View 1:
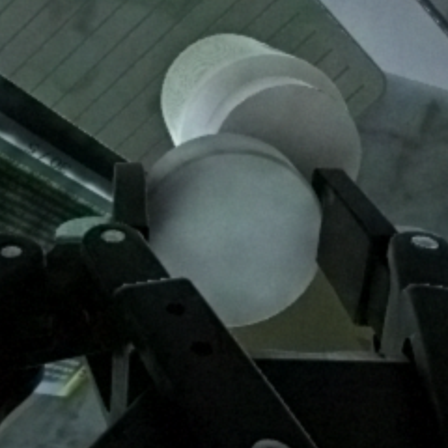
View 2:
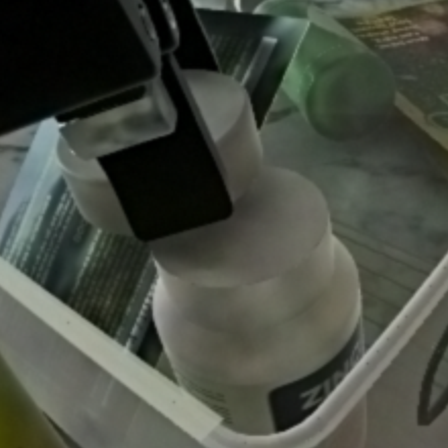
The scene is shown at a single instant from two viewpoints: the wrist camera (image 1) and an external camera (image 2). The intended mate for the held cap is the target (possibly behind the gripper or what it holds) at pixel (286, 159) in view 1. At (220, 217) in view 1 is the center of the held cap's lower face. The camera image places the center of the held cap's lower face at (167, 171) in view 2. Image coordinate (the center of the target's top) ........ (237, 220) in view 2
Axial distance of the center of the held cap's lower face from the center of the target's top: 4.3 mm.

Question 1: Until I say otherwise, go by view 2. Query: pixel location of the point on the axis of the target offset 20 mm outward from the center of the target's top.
(217, 146)

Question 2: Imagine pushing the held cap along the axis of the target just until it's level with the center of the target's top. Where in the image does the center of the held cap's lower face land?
(172, 184)

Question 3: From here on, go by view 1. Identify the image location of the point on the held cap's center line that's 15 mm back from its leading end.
(230, 241)

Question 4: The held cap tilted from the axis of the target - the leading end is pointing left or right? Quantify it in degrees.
Right, 1°

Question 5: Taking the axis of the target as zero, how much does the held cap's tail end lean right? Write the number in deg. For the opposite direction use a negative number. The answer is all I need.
-1

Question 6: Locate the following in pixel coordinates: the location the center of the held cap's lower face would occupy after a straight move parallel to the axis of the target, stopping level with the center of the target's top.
(217, 212)

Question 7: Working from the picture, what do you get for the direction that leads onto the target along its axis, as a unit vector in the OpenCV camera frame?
[-0.03, -0.20, 0.98]

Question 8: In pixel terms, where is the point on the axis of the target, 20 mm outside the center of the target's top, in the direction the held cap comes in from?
(310, 182)

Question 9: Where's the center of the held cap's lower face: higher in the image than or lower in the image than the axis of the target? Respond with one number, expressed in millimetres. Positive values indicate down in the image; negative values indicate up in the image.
14.8

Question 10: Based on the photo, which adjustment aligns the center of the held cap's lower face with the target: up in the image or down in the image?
Up
